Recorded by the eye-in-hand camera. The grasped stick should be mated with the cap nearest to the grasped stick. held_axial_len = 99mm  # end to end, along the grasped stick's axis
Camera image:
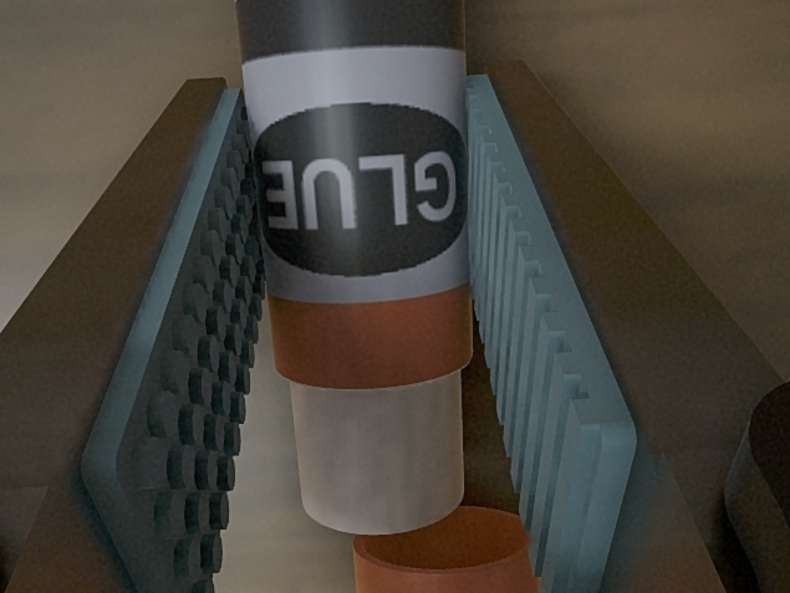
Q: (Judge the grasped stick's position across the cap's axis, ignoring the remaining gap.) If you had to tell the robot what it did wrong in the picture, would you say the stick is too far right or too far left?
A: I'd say it's too far left.

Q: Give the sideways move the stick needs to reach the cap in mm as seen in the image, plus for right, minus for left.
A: +8.3 mm

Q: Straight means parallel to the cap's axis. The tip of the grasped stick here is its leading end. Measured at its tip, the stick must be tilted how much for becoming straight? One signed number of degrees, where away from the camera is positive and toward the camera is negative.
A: -11°

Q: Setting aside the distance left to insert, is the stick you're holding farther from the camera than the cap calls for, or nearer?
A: Farther

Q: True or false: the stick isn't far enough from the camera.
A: False
